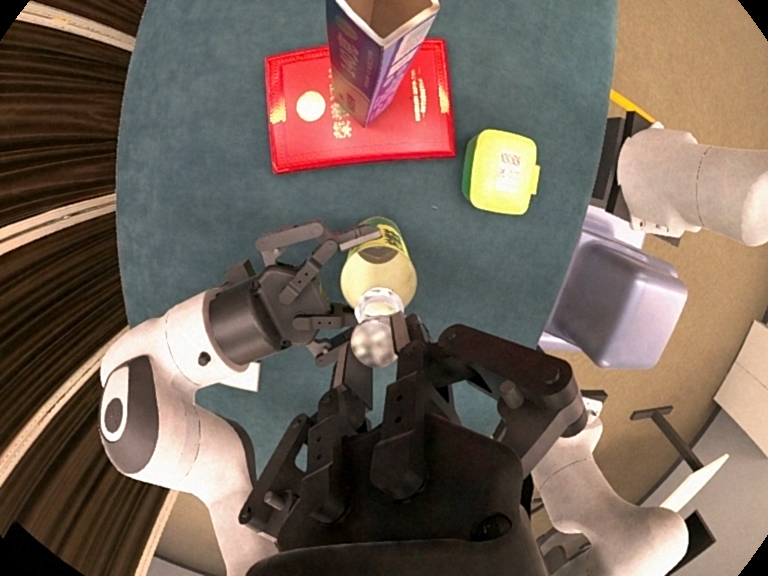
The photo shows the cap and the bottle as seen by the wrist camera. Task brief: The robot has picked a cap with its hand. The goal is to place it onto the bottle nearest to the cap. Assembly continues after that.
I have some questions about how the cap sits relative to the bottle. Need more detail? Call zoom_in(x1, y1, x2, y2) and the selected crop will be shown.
zoom_in(320, 270, 420, 370)
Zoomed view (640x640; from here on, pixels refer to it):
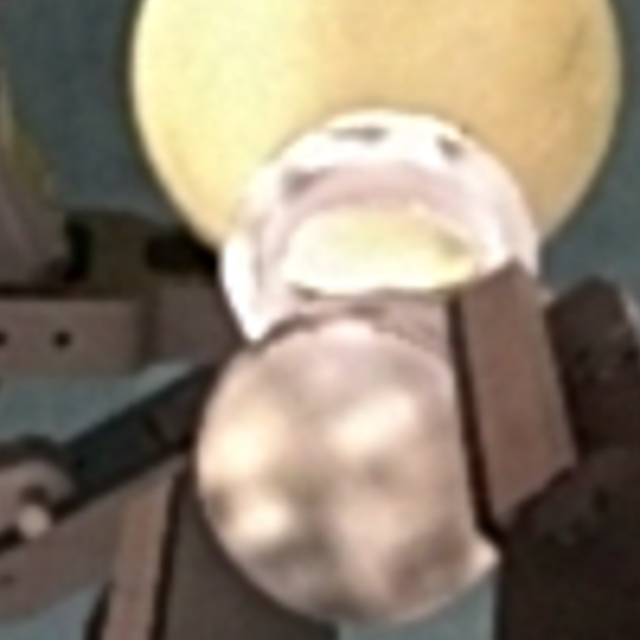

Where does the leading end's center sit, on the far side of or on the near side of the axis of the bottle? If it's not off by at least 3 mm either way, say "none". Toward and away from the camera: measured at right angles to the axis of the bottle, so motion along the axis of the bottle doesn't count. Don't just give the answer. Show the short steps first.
Leading end at (385,441), bottle at (382,312)
Gap along the axis ≈ 24.0 mm
Pushed straight on, it lands at (378,312)
Its miss has a component of 0.9 px to the near side
Scale that way ≈ 8.98 px/mm
Offset = 0.9 / 8.98 = 0.1 mm
Final answer: none

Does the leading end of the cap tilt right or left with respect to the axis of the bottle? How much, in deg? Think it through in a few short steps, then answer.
Leading end at (385,441)
10 mm back along its center line: (358,466)
If it were straight, that would be at (388,504)
The difference has a component of 27.3 px left
At about 12.07 px/mm, that's 27.3 / 12.07 = 2.3 mm
Its back end leans asin(2.3 / 10) = 13° that way, so its leading end points right
Final answer: Right, 13°

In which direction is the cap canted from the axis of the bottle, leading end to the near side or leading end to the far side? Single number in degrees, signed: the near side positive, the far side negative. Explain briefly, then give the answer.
Leading end at (385,441)
10 mm back along its center line: (358,466)
If it were straight, that would be at (388,504)
The difference has a component of 34.3 px to the near side
At about 10.05 px/mm, that's 34.3 / 10.05 = 3.4 mm
Its back end leans asin(3.4 / 10) = 20° that way, so its leading end points to the far side
Final answer: -20

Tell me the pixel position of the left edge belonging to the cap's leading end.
(231,441)

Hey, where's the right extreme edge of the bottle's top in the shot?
(509,306)

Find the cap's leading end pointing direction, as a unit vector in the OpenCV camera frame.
[0.21, -0.05, 0.98]

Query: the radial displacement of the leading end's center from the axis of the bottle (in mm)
0.4 mm
